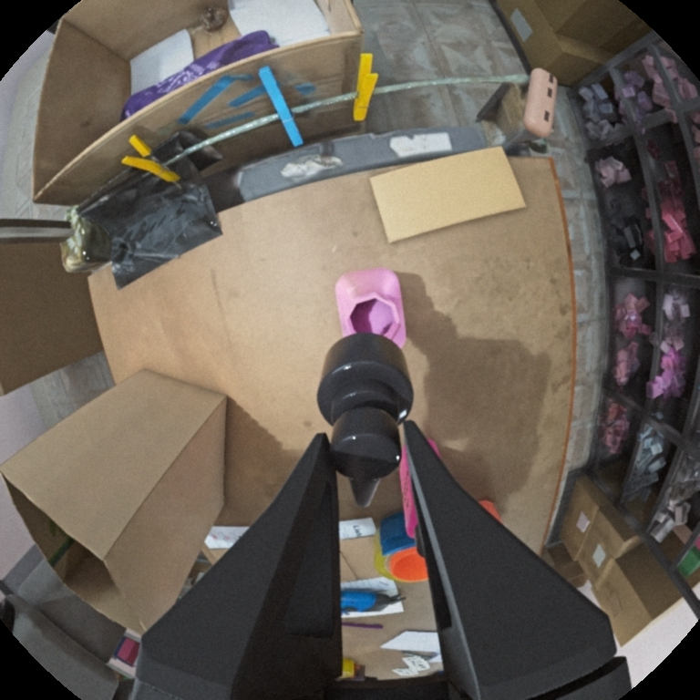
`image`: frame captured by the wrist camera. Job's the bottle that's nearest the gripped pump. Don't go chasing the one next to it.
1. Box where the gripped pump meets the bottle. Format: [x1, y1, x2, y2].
[250, 250, 490, 490]
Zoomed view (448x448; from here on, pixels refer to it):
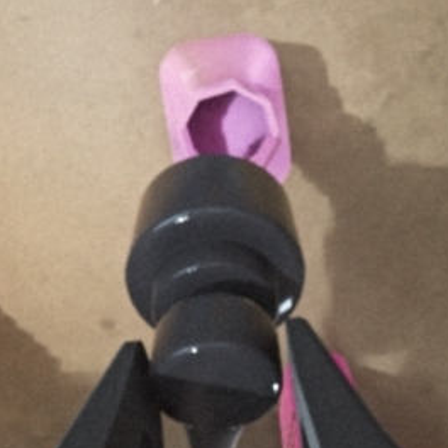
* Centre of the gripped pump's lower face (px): [214, 225]
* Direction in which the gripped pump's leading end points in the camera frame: [0.04, -0.47, 0.88]
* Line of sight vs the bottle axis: 10°
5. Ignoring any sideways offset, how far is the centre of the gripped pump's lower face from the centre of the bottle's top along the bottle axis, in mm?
Unclear when looking along the axis: about 27 to 44 mm. A look from the side would help.
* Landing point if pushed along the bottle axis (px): [214, 182]
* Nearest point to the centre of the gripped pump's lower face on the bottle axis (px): [234, 167]
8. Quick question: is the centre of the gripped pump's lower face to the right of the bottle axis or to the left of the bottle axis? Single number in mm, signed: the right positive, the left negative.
-4.0
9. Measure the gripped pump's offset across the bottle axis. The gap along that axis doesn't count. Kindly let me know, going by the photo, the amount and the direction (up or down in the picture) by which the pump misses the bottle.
Down, 13.3 mm
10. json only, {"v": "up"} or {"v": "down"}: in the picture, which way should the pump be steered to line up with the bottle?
{"v": "up"}
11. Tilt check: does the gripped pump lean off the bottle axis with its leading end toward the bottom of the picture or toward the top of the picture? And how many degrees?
Up, 13°
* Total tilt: 13°
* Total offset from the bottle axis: 13.9 mm
